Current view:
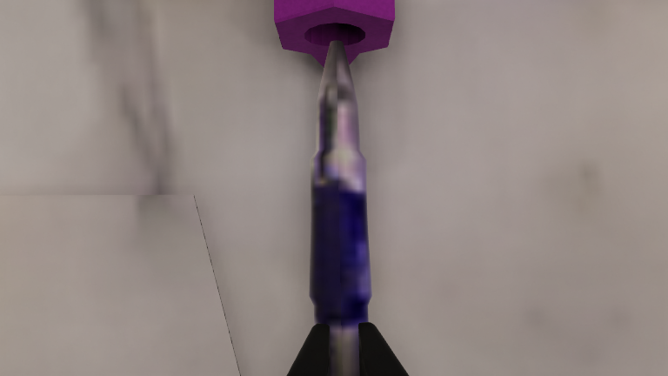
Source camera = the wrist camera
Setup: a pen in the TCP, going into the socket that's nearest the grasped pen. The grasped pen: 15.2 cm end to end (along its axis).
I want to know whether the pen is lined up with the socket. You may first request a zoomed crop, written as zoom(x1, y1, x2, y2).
zoom(250, 0, 500, 250)
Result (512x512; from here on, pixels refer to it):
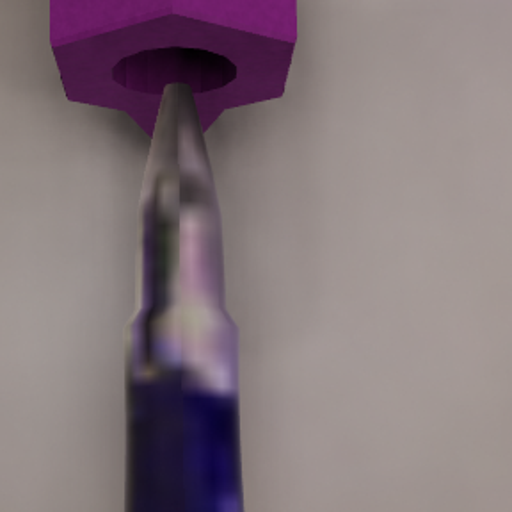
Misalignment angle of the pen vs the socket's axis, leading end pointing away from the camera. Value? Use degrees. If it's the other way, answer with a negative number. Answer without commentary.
-1.3
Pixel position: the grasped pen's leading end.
(177, 86)
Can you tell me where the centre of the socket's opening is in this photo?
(174, 73)
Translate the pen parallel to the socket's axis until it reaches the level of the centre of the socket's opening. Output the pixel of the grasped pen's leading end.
(177, 80)
